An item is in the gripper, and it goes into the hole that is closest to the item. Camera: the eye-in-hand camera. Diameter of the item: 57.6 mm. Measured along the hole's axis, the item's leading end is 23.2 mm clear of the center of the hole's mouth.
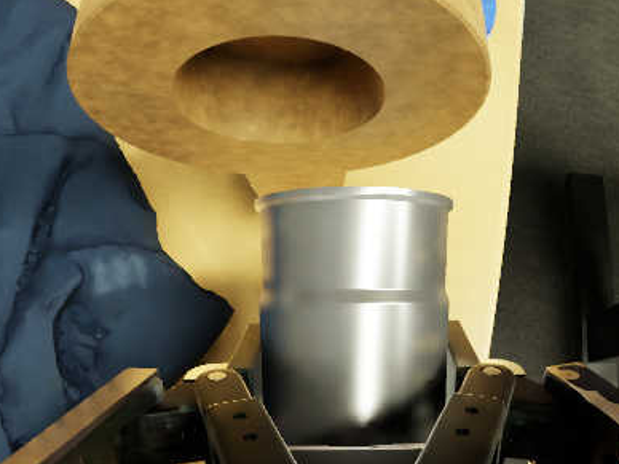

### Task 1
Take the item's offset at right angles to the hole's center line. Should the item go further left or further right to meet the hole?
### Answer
left

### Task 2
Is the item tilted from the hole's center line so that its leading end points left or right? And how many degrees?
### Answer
0 degrees

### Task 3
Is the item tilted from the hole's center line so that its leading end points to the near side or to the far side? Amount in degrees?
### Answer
Near side, 12 degrees

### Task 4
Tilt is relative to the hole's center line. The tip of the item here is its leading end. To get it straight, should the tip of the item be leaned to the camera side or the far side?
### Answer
Lean it 12° to the far side.

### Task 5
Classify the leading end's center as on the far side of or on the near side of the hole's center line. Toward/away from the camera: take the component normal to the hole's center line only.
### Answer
Far side

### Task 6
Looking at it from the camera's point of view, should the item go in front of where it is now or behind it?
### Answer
front
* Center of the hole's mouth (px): (277, 97)
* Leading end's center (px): (354, 202)
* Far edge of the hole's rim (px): (283, 143)
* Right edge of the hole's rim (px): (385, 99)
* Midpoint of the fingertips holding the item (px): (353, 348)
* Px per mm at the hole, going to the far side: 1.8
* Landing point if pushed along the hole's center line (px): (353, 132)
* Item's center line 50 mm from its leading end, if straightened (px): (355, 375)
